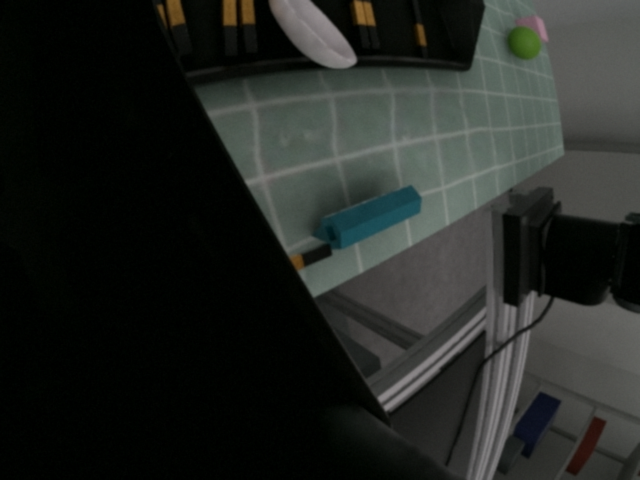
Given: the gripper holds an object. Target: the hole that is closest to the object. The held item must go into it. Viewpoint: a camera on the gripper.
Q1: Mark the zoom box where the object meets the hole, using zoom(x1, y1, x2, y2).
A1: zoom(260, 210, 360, 310)
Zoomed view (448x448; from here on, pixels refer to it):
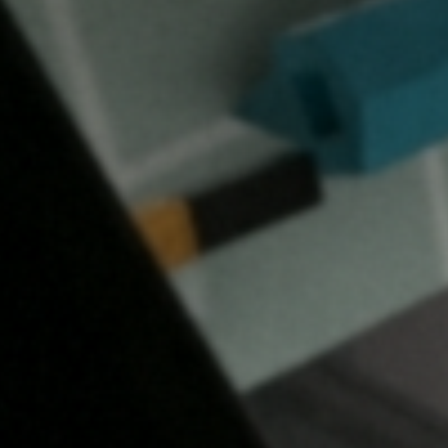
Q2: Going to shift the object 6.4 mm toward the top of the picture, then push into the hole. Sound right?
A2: Not yet. Tilt the object's tail end 11 deg to the far side, pivoting on its leading end. Roll it 6 deg counterclockwise, as seen from its tail end. Then make that move, and push it straight in.
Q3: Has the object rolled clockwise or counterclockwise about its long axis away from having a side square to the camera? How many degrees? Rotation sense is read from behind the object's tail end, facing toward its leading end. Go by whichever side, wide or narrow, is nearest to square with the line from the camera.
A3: Can't tell exactly from this view: probably between 25 deg clockwise and 10 deg counterclockwise. A closer look or another angle would help.
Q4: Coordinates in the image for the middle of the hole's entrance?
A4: (318,106)
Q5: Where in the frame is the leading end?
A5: (308,175)
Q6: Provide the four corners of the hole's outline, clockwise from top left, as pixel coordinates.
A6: (290,73), (321,68), (346,140), (314,142)
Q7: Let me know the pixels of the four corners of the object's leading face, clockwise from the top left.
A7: (285,146), (318,147), (330,204), (298,201)
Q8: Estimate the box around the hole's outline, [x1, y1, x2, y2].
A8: [290, 68, 346, 142]
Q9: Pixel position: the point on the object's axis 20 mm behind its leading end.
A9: (159,235)
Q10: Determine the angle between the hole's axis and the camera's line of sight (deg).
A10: 63 deg
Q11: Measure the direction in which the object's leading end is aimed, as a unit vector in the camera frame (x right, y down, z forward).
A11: [0.76, -0.28, 0.59]
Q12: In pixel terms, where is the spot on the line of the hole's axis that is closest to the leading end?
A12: (284,120)
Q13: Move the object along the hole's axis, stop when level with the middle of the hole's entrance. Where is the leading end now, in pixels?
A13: (340,160)
